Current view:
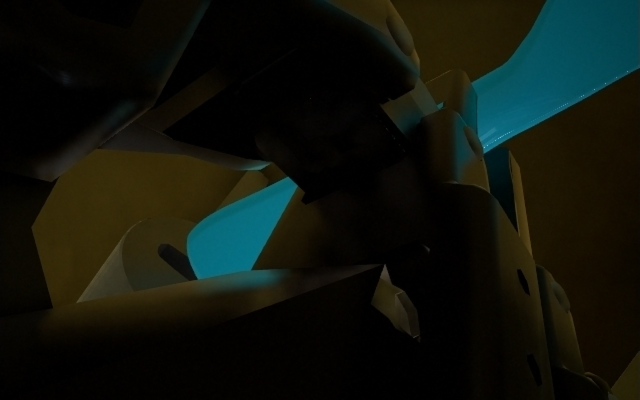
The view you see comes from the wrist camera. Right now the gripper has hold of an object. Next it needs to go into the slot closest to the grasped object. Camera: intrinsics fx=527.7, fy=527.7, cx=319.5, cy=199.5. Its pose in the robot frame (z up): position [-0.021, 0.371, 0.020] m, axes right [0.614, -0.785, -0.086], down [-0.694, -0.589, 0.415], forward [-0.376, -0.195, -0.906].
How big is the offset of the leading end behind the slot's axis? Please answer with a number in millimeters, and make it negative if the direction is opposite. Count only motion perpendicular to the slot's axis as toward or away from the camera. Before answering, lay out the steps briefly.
Leading end at [201, 276], slot at [202, 278]
Gap along the axis ≈ 1.7 mm
Pushed straight in, it lands at [198, 280]
Its miss has a component of 4.2 px toward the viewer
Scale that way ≈ 2.28 px/mm
Offset = 4.2 / 2.28 = 1.8 mm
Answer: -1.8

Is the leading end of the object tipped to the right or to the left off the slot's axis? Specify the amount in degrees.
18° left

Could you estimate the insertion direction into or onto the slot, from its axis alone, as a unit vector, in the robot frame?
[-1.00, 0.00, 0.00]

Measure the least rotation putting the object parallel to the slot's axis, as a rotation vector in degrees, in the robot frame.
[0, 3, 18]

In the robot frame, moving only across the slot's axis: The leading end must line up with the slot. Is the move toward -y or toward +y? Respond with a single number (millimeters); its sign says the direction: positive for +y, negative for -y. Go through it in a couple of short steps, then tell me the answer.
Move to the right ≈ 0.4 mm, along [0.00, -0.99, 0.13]
Move away from the viewer ≈ 1.8 mm, along [0.00, -0.13, -0.99]
y: 0.4 × -0.99 + 1.8 × -0.13 = -0.6 mm
Answer: -0.6

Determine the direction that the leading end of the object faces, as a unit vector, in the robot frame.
[-0.95, 0.30, -0.04]

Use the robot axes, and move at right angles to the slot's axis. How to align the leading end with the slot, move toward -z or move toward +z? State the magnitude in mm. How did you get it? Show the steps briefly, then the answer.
Move to the right ≈ 0.4 mm, along [0.00, -0.99, 0.13]
Move away from the viewer ≈ 1.8 mm, along [0.00, -0.13, -0.99]
z: 0.4 × 0.13 + 1.8 × -0.99 = -1.7 mm
Answer: 1.7 mm -z

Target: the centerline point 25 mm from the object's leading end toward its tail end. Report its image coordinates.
[275, 235]

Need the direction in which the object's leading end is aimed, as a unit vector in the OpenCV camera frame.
[-0.82, 0.47, 0.34]
